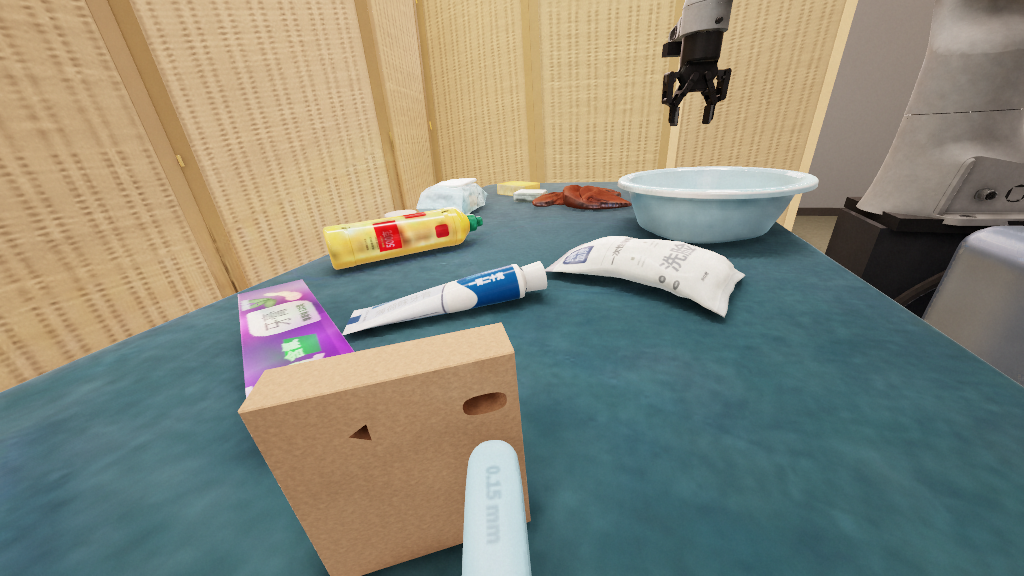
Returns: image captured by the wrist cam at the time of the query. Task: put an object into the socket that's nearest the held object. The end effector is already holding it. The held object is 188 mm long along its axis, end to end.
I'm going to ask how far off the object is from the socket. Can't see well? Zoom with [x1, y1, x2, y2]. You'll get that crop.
[390, 326, 640, 576]
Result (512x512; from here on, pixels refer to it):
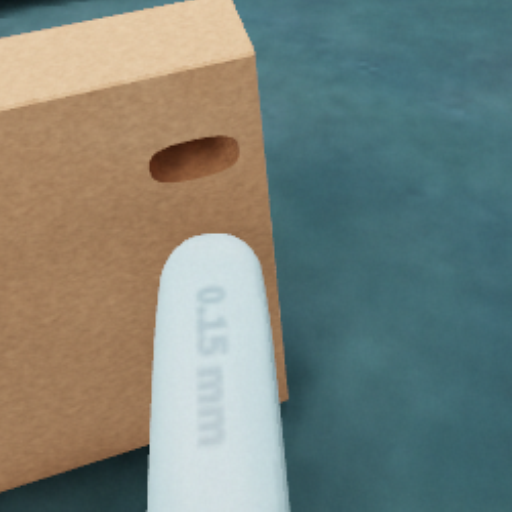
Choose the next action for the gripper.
Tilt the object's tail end 11.3 deg right, pivoting on its leading end. Shift the object 1 mm towards the camera. Then guide it straight in.
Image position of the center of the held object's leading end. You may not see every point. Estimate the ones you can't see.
[211, 236]
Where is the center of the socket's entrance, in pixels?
[194, 159]
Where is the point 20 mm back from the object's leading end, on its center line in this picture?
[211, 367]
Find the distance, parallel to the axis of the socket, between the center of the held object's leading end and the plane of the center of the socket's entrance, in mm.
16 mm
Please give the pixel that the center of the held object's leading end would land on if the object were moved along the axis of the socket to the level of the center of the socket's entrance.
[193, 162]
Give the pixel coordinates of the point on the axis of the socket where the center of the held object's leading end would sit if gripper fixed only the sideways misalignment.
[213, 233]
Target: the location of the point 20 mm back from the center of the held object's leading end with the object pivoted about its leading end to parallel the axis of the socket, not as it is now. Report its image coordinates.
[242, 361]
